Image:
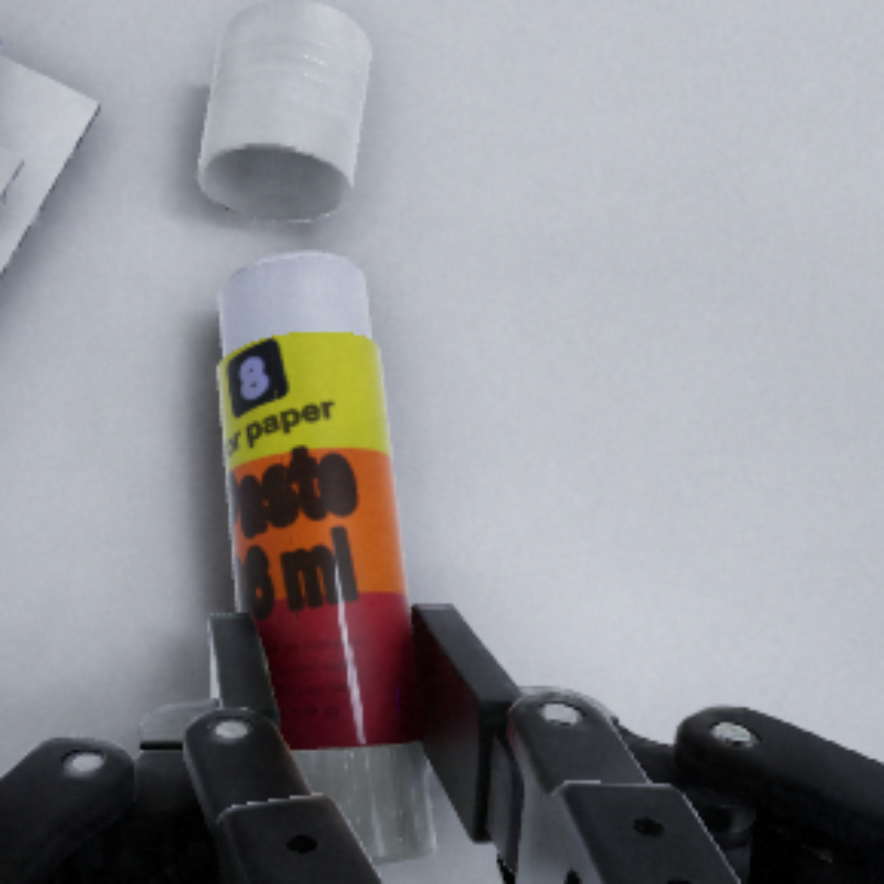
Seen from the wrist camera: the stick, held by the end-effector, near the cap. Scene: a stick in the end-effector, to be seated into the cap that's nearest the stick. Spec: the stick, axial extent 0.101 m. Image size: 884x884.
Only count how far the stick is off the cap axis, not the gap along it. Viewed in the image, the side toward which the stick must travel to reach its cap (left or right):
Left
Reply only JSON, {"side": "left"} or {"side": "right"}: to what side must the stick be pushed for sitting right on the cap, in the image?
{"side": "left"}
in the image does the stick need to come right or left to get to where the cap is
left
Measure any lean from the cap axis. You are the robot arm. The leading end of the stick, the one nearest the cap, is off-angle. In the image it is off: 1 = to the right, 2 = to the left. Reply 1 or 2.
2
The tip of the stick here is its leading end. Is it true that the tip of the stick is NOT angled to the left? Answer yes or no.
no
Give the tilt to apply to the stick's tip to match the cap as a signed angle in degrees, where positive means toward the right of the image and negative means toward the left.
+13°
